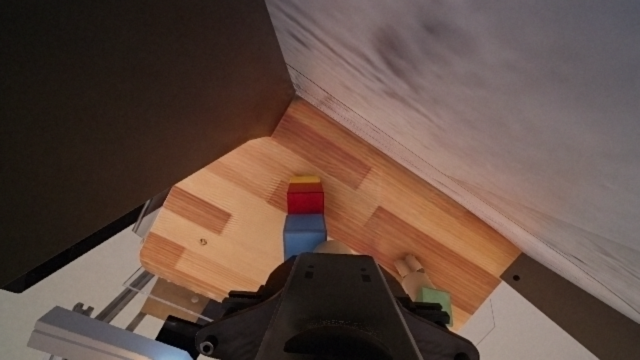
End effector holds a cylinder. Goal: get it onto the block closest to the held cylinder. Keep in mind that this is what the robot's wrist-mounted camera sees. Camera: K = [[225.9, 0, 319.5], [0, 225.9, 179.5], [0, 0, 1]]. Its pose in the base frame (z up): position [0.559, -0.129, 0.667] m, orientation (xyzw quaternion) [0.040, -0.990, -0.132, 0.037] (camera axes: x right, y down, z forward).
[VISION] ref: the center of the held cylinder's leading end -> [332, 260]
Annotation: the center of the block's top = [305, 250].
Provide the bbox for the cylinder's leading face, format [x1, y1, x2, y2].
[311, 239, 353, 281]
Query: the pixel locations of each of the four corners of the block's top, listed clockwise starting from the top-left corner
[282, 231], [327, 230], [326, 267], [284, 269]
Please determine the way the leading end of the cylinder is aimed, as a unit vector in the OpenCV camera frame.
[0.05, -0.07, 1.00]
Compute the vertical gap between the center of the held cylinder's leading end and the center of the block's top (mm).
4.0
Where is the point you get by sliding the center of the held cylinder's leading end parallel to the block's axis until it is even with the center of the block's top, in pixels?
[331, 257]
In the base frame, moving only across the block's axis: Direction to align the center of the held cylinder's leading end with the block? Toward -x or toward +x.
+x
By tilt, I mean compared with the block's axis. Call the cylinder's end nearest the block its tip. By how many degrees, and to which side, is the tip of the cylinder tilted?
5° to the right
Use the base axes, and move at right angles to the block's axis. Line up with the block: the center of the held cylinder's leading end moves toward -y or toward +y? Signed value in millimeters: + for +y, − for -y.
-4.7
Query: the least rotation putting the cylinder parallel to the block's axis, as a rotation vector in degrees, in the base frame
[-11, -8, 0]
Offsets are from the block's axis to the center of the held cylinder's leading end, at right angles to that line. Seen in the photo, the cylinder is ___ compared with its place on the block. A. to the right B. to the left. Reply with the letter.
A
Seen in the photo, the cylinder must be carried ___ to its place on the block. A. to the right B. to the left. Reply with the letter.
B
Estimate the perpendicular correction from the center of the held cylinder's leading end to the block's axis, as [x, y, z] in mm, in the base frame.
[19.1, -4.7, 0.0]
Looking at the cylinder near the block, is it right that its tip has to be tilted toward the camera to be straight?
Yes
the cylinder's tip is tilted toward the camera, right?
no
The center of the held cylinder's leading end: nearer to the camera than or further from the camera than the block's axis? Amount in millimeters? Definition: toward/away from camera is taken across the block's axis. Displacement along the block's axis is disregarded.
7.9 mm further
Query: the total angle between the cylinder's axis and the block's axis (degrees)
13
